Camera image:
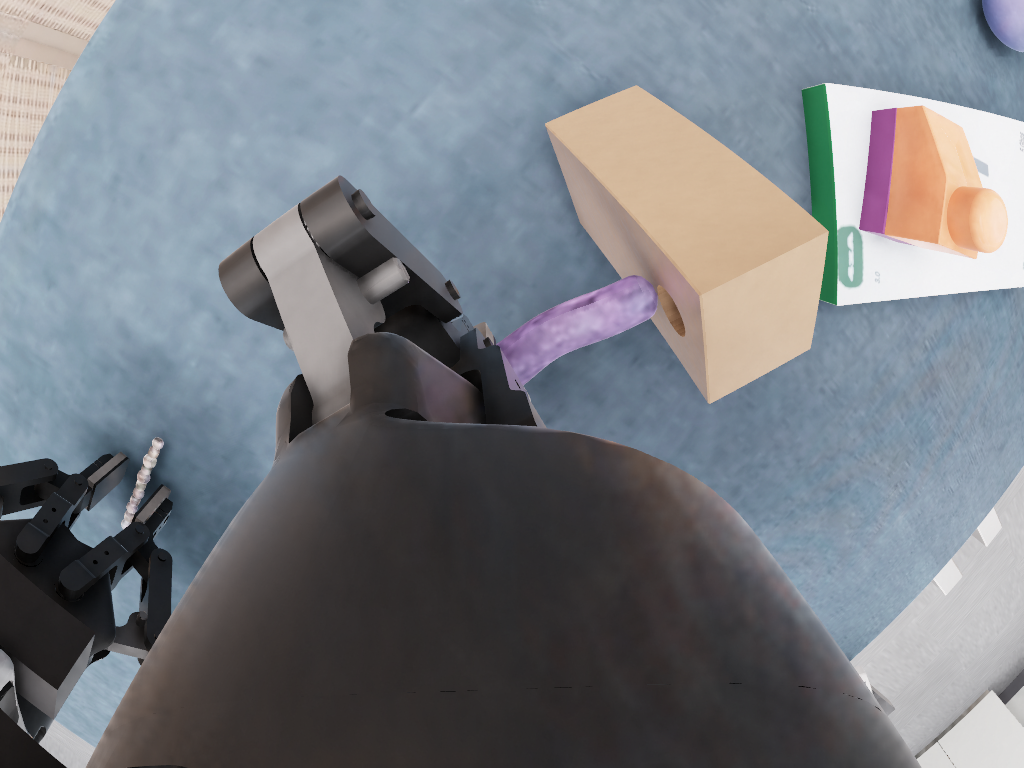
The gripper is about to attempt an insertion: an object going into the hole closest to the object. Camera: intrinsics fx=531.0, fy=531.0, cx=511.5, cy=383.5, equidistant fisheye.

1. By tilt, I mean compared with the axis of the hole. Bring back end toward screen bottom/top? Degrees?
Toward screen bottom, 3.0°
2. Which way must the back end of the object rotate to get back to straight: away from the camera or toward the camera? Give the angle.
Toward the camera, 11.5°
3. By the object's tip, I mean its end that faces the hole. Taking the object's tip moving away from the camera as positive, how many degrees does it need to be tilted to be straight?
11.5°
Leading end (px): (655, 291)
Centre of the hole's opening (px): (671, 311)
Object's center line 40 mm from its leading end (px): (538, 342)
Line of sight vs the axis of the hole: 76.1 degrees
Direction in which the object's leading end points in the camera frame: [0.88, -0.38, -0.28]
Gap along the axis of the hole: 2 mm
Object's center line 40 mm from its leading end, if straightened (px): (538, 349)
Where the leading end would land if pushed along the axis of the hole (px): (659, 289)
